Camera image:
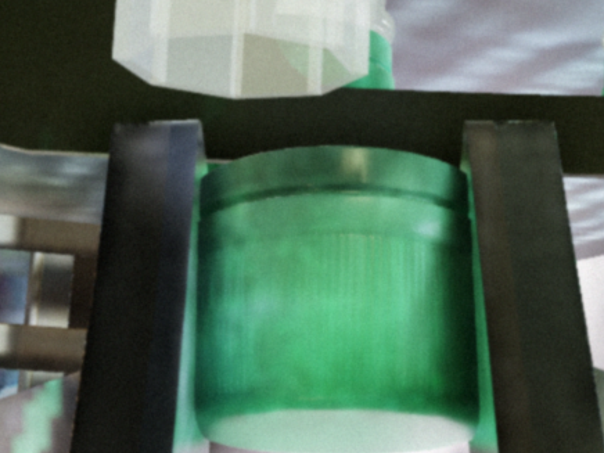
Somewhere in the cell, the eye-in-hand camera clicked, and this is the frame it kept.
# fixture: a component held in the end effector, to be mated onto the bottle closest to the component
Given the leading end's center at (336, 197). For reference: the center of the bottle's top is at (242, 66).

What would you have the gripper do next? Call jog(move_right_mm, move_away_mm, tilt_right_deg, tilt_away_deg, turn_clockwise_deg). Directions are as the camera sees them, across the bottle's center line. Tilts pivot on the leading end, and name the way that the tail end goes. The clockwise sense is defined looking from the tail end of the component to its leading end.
jog(-8.4, -9.9, -1, 8, 0)
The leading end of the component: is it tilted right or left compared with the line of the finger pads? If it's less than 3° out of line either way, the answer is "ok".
ok
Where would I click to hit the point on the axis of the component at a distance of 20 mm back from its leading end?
(336, 426)
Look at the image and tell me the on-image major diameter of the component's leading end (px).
288 px
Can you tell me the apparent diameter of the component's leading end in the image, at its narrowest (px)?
95 px
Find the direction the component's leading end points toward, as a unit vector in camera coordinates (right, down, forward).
[0.01, -0.93, 0.37]
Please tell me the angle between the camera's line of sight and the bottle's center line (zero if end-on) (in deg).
73.7°
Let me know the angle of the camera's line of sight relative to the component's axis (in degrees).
70.7°
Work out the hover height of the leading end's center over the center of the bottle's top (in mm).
8.7 mm
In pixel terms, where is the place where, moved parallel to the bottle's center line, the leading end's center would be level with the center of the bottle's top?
(339, 101)
